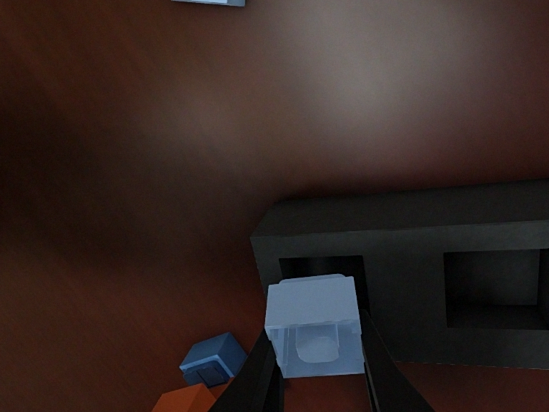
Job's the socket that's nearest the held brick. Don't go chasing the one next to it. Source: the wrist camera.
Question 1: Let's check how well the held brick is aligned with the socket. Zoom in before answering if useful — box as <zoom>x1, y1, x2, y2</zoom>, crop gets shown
<zoom>220, 200, 410, 390</zoom>
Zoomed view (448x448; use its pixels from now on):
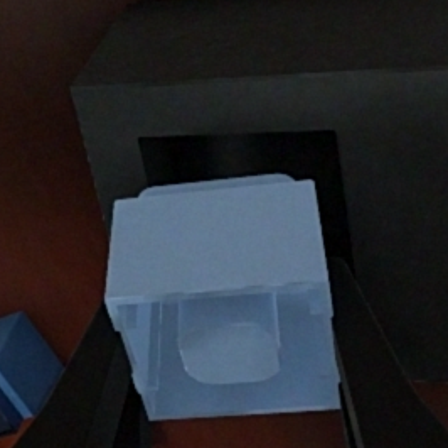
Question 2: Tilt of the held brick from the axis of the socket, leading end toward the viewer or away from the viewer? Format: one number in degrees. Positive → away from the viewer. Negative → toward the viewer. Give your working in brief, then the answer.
If it were straight, the held brick would be seen about 39° from end-on
It's seen about 49° from end-on
Its back end leans 49 - 39 = 10° away from the viewer, so its leading end points toward the viewer
Answer: -10
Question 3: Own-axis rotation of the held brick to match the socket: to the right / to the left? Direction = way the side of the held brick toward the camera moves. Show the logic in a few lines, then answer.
Across its leading end, its midline runs from [150, 239] to [303, 224]
Matched to the socket, that would run from [150, 240] to [303, 223]
So it's rolled about 2° to the right
Answer: left
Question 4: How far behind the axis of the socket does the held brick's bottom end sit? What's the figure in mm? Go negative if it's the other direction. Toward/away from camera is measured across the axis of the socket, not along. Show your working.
Leading end at [225, 232], socket at [248, 217]
Gap along the axis ≈ 4.6 mm
Pushed straight in, it lands at [230, 216]
Its miss has a component of 3.9 px away from the viewer
Scale that way ≈ 4.58 px/mm
Offset = 3.9 / 4.58 = 0.9 mm
Answer: 0.9
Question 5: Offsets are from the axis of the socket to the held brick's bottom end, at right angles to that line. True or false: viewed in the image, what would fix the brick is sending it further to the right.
True
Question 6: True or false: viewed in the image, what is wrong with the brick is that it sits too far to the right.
False
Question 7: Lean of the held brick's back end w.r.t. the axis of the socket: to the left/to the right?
right
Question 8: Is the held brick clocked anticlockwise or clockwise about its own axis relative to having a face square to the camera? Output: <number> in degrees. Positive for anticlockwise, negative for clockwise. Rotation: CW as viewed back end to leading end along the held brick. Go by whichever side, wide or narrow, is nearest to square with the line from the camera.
7
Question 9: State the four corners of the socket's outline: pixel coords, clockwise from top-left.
[137, 137], [335, 129], [358, 297], [172, 292]
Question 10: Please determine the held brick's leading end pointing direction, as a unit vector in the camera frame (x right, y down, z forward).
[0.06, -0.58, 0.81]
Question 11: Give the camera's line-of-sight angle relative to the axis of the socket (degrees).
38
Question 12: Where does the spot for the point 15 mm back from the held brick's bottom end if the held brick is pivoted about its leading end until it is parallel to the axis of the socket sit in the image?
[209, 291]
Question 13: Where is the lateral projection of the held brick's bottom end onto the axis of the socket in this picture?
[243, 233]
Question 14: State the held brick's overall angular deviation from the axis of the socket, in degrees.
16
